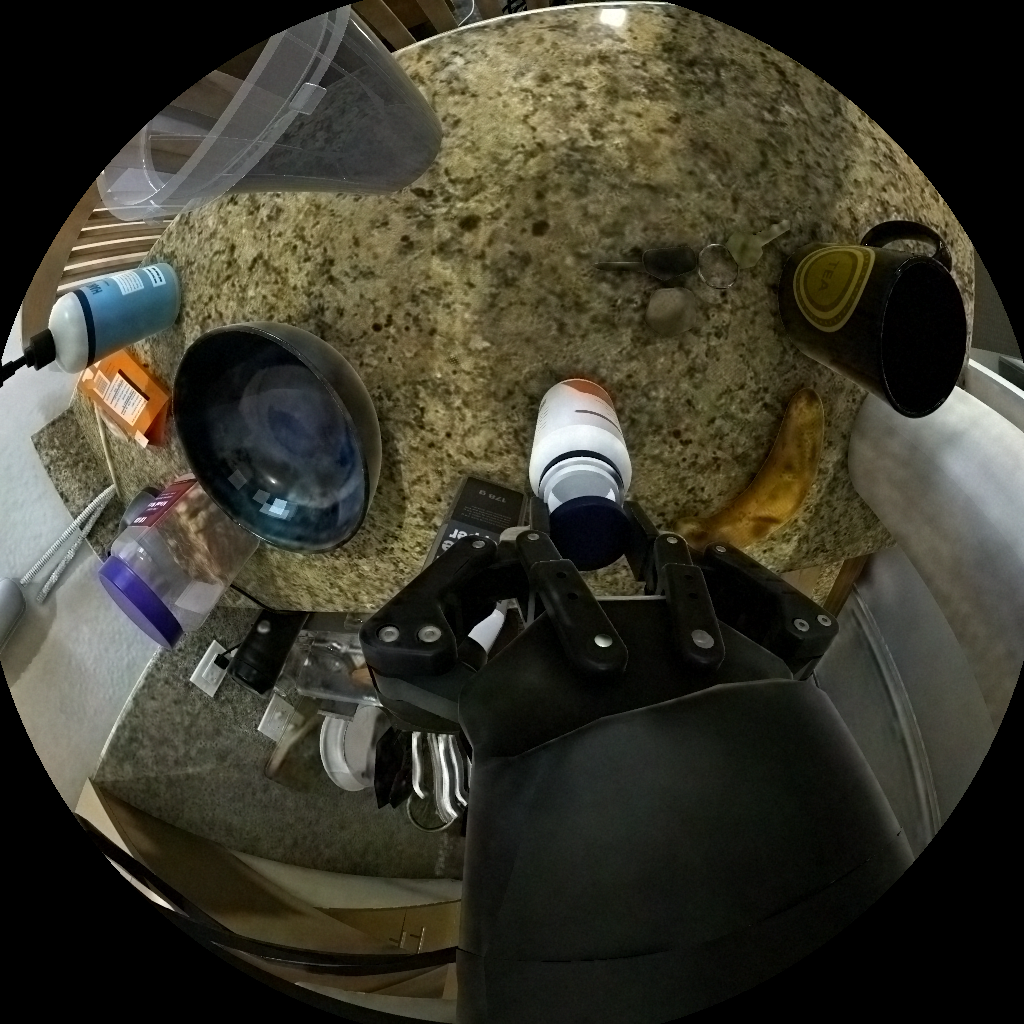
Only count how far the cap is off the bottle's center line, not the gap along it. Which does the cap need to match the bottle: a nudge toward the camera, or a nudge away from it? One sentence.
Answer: It needs a nudge toward the camera.
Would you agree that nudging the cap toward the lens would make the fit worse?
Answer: No
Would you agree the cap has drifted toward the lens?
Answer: No
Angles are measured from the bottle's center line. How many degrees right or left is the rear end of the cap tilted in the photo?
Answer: 5° right.
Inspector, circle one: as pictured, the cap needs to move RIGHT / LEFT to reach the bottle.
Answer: Left
